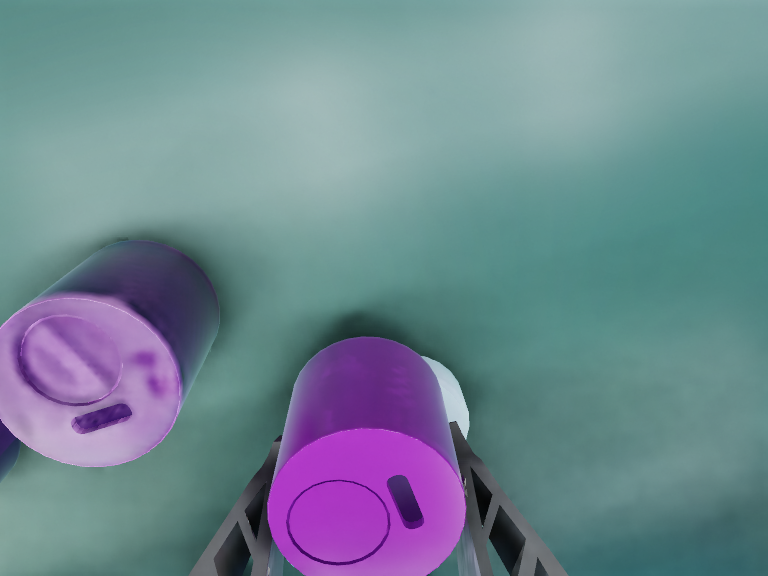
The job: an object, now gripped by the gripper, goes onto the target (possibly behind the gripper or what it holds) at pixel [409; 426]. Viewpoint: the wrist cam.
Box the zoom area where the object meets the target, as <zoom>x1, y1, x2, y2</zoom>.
<zoom>110, 166, 520, 576</zoom>
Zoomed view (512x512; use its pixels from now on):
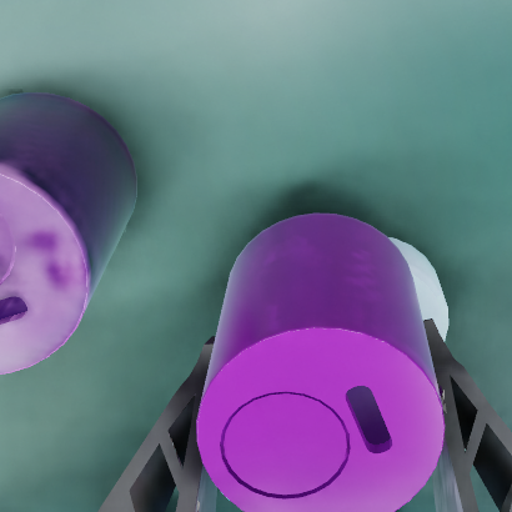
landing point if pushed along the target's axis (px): (320, 288)
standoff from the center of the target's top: 3.0 mm
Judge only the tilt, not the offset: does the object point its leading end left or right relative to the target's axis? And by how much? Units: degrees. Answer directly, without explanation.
right, 1.4°
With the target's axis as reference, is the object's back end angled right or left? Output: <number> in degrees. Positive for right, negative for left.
-1.4
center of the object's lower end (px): (321, 298)
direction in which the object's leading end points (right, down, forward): [-0.02, -0.33, 0.94]
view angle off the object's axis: 29.6°
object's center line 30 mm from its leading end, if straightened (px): (328, 436)
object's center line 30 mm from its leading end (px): (321, 435)
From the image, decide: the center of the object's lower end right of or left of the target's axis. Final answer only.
left
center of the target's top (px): (374, 325)
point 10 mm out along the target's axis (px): (380, 363)
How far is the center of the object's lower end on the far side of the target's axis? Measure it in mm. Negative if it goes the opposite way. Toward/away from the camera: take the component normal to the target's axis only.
-7.4
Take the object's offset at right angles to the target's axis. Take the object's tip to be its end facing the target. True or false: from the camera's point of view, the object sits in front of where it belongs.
True
